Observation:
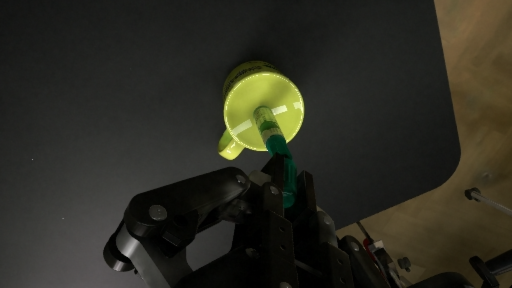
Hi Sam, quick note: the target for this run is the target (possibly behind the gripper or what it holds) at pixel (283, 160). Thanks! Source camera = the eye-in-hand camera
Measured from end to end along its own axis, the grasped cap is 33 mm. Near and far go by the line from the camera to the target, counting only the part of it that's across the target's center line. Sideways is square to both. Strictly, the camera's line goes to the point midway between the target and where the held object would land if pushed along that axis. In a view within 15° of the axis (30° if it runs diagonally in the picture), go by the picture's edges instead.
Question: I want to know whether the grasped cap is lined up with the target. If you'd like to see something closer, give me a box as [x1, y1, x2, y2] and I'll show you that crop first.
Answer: [250, 140, 350, 240]
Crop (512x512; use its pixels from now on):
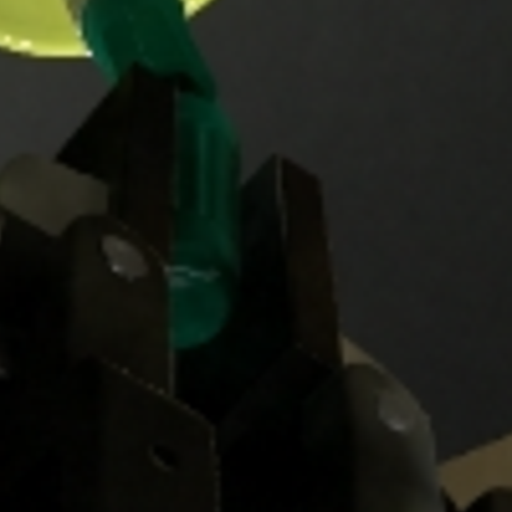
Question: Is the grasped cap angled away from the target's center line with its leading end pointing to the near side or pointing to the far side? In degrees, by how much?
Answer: 2 degrees to the near side
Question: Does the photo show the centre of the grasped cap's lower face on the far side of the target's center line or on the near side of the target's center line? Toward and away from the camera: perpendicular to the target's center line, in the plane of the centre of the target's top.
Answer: far side
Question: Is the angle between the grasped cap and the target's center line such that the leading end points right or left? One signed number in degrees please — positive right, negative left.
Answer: 12
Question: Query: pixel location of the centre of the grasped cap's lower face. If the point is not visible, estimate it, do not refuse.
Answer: [172, 147]
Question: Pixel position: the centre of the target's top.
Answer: [171, 106]
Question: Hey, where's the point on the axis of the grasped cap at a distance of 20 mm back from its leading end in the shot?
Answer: [172, 238]
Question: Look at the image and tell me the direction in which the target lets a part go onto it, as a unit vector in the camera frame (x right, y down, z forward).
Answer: [-0.10, -0.36, 0.93]
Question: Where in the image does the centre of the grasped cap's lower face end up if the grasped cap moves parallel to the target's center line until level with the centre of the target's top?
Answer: [165, 131]
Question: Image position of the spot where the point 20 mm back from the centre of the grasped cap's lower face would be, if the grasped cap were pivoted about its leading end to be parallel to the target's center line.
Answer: [204, 222]
